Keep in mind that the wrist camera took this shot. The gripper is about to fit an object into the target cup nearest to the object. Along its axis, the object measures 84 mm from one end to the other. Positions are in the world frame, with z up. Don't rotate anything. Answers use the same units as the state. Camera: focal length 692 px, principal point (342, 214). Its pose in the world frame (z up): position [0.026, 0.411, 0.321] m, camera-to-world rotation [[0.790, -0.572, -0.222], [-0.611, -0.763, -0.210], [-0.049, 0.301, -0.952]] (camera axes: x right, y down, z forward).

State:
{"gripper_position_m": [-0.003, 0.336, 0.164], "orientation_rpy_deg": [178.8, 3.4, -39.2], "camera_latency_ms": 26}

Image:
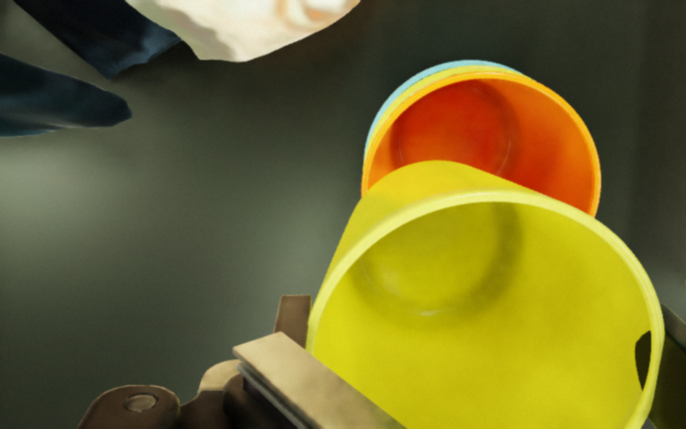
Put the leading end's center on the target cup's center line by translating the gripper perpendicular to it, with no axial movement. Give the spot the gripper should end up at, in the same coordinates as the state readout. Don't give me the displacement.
[0.019, 0.339, 0.164]
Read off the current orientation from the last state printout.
[178.8, 3.4, -39.2]
